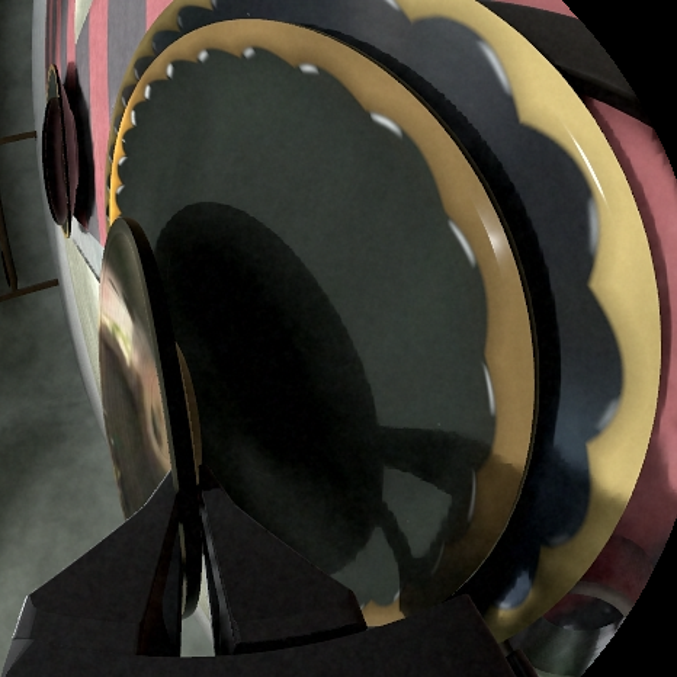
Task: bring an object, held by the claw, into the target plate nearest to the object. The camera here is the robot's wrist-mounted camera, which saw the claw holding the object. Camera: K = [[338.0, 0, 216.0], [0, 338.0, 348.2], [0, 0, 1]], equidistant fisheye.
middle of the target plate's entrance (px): (192, 362)
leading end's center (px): (170, 416)
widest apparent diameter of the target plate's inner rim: 588 px
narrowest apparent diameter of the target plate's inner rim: 340 px
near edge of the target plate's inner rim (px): (456, 209)
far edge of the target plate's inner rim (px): (145, 390)
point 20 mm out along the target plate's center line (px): (156, 375)
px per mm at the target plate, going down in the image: 1.9
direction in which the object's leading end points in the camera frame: [0.91, -0.07, 0.41]
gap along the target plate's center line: 13.6 mm
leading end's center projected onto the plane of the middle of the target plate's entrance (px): (191, 408)
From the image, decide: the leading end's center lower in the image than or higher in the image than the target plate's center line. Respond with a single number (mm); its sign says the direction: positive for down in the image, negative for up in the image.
23.1
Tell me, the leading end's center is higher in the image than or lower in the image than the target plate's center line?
lower
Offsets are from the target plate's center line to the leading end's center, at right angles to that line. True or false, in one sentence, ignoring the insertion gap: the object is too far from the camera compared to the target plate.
True, it is too far from the camera.
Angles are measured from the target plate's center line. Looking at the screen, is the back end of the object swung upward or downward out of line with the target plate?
upward
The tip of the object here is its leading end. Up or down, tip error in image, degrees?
Down 13°
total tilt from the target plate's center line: 13 degrees
